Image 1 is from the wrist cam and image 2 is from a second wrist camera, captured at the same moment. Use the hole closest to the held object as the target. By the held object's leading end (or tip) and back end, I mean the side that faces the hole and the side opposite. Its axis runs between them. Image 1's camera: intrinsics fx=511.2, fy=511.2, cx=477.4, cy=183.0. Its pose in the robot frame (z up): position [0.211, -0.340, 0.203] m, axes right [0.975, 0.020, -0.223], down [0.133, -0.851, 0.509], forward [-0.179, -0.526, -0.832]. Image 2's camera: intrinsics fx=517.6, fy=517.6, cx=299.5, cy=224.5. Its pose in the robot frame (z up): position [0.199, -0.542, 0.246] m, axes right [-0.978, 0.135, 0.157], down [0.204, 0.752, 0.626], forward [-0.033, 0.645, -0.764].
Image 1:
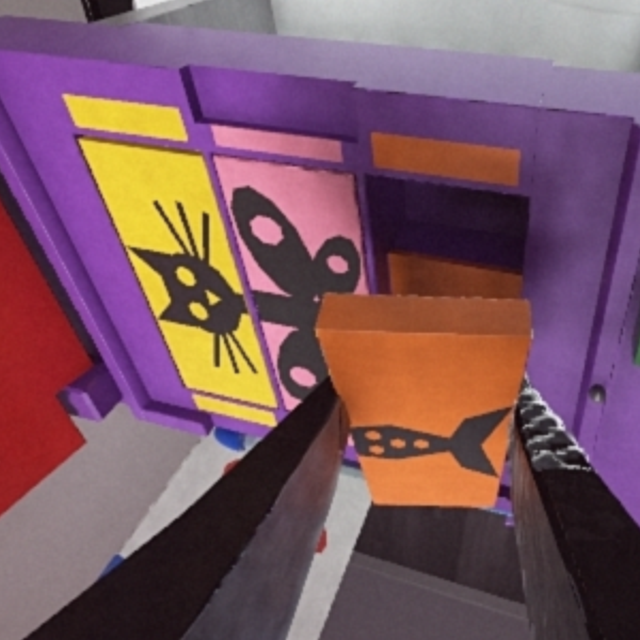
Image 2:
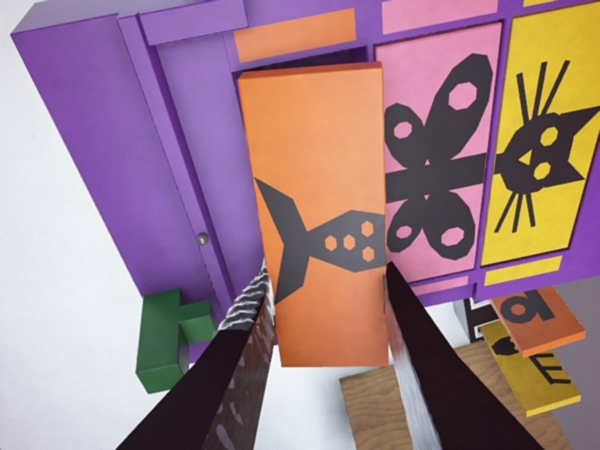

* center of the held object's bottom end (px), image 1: (432, 411)
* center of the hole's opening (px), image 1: (447, 343)
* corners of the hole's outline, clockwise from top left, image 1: (362, 173), (531, 196), (507, 464), (392, 437)
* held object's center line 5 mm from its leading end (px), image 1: (431, 434)
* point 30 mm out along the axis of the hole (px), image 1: (406, 456)
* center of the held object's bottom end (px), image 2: (324, 230)
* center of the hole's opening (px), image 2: (319, 202)
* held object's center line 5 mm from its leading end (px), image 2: (323, 239)
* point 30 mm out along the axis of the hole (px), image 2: (340, 268)
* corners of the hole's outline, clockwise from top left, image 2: (230, 71), (367, 44), (380, 290), (286, 311)
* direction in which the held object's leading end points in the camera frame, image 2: [0.08, -0.49, 0.87]
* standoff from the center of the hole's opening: 17.1 mm
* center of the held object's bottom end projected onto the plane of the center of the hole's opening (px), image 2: (314, 195)
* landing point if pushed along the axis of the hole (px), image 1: (452, 352)
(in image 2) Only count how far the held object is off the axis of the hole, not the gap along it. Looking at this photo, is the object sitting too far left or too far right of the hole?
It's sitting too far left.
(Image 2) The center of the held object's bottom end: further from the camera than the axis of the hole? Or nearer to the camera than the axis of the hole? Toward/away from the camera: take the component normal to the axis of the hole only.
nearer
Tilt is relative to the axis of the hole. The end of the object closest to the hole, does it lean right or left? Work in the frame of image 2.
It leans right.
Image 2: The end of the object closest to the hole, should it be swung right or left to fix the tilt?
It should be swung left.
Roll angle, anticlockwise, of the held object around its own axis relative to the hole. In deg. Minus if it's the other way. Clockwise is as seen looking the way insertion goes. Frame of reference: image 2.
-3
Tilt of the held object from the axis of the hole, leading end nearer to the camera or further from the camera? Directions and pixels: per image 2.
further
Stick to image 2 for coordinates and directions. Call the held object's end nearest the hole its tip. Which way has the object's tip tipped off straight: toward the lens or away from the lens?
Away from the lens, by 13°.
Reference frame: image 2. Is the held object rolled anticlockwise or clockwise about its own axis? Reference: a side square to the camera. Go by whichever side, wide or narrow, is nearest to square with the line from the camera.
anticlockwise
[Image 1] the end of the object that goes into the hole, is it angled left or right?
left
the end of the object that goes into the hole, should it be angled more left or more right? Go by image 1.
right
